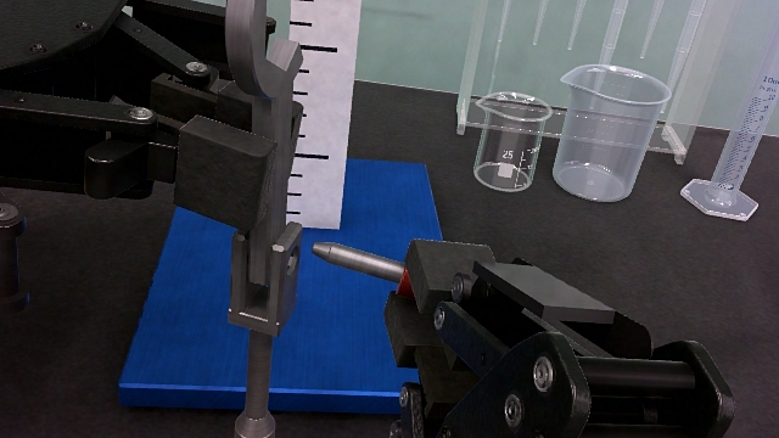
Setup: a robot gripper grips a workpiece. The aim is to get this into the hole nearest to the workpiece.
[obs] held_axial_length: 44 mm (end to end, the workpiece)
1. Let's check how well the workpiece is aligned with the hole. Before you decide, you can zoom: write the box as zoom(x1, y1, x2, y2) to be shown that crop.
zoom(240, 170, 410, 340)
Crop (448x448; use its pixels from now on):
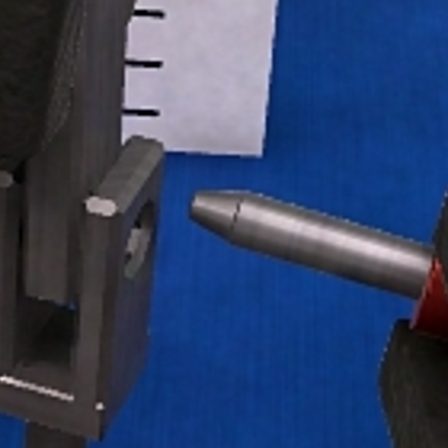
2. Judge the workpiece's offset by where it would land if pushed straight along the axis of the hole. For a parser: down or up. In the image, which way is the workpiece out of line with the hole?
up
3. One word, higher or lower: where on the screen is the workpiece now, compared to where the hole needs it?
higher
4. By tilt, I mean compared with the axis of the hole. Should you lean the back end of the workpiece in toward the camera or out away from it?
toward
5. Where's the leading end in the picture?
[190, 203]
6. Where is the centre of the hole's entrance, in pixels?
[138, 238]
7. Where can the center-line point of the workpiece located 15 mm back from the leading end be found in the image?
[353, 252]
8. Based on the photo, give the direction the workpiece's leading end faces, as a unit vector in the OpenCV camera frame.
[-0.96, -0.29, -0.03]
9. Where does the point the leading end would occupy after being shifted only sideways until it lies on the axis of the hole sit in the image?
[174, 248]
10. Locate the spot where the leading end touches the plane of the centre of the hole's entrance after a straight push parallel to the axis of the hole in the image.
[155, 193]
